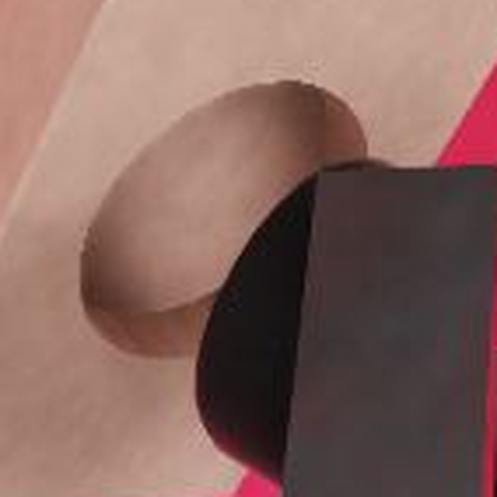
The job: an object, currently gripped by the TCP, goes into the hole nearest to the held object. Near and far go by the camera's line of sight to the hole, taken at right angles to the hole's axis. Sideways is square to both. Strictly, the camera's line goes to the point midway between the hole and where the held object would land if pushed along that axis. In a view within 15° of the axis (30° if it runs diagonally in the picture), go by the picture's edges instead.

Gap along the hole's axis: 13.8 mm
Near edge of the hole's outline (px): [151, 140]
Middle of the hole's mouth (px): [231, 228]
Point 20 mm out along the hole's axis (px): [333, 341]

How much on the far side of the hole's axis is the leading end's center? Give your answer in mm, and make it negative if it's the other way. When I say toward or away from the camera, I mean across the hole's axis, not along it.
-0.2
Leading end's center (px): [299, 303]
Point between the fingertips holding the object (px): [450, 287]

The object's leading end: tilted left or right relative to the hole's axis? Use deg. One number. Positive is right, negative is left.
-16

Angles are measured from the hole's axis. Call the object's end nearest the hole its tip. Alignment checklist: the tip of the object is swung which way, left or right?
left
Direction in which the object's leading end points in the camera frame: [-0.79, -0.45, 0.42]
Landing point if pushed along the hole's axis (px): [230, 227]
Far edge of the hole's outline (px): [296, 300]
